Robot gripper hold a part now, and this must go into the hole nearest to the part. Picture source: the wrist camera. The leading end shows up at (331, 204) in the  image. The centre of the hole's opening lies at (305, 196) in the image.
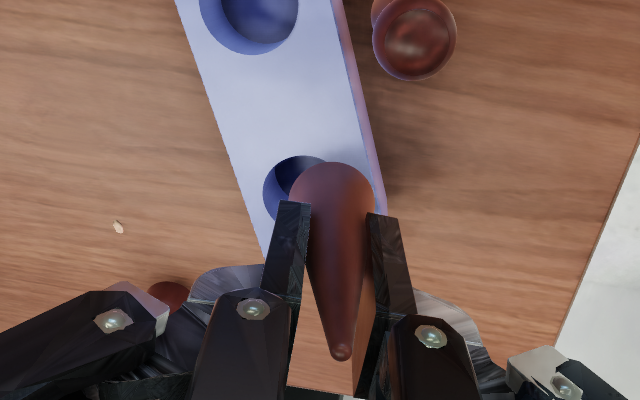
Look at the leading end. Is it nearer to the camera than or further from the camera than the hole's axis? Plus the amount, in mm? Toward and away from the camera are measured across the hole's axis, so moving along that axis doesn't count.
nearer, 4 mm
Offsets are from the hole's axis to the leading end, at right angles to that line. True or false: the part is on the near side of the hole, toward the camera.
True
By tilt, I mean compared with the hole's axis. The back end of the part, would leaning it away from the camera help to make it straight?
Yes
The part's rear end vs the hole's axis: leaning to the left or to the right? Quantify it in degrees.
right, 3°
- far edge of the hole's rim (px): (297, 233)
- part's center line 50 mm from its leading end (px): (337, 278)
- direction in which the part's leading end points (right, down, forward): [0.00, -0.28, 0.96]
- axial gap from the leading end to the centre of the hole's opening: 8 mm
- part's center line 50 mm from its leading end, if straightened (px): (312, 313)
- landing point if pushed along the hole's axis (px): (333, 192)
